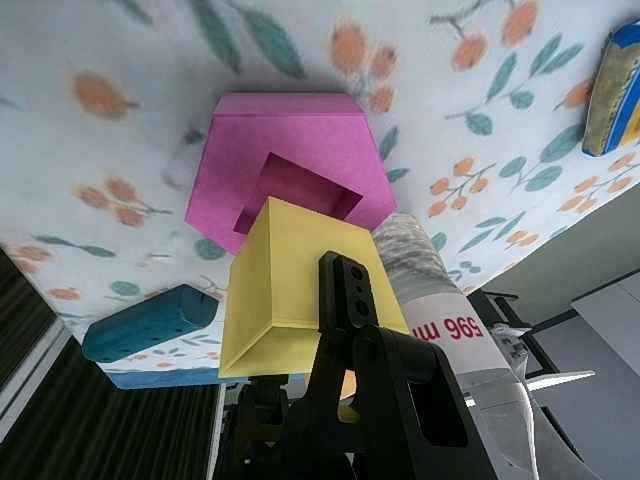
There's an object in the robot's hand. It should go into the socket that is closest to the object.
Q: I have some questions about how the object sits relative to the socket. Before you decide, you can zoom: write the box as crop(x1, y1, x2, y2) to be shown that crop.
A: crop(90, 60, 440, 410)
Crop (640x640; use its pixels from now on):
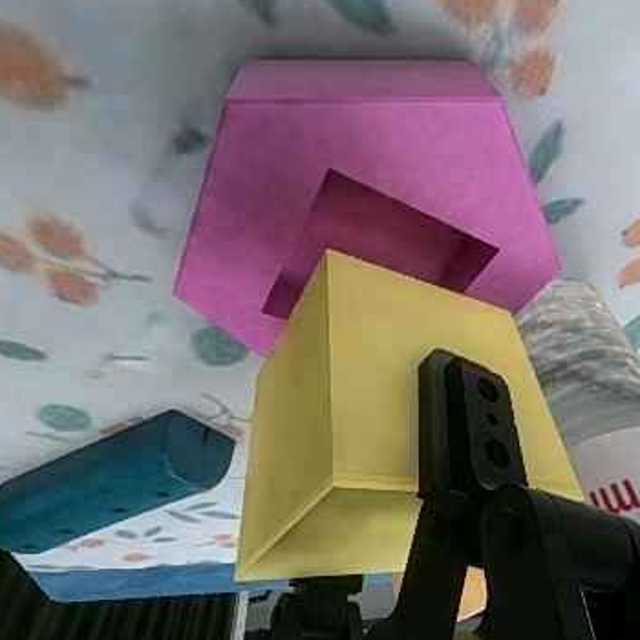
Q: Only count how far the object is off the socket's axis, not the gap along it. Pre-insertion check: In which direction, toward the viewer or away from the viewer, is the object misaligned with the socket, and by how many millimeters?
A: Away from the viewer, 9 mm
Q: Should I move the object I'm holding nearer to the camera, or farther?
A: I should move it nearer.
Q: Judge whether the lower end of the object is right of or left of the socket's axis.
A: Left
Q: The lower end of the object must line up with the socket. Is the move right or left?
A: Right
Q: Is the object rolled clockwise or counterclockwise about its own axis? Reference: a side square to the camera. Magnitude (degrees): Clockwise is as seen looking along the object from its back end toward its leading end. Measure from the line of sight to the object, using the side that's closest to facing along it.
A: Clockwise, 32°
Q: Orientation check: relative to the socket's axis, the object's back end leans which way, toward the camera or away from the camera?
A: Away
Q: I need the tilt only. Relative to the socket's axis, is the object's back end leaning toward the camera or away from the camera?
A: Away
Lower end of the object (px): [380, 345]
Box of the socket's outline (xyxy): [260, 165, 500, 355]
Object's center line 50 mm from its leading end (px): [396, 475]
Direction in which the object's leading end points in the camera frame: [-0.15, -0.76, 0.63]
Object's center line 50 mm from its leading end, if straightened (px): [393, 472]
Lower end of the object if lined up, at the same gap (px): [383, 328]
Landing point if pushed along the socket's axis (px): [376, 298]
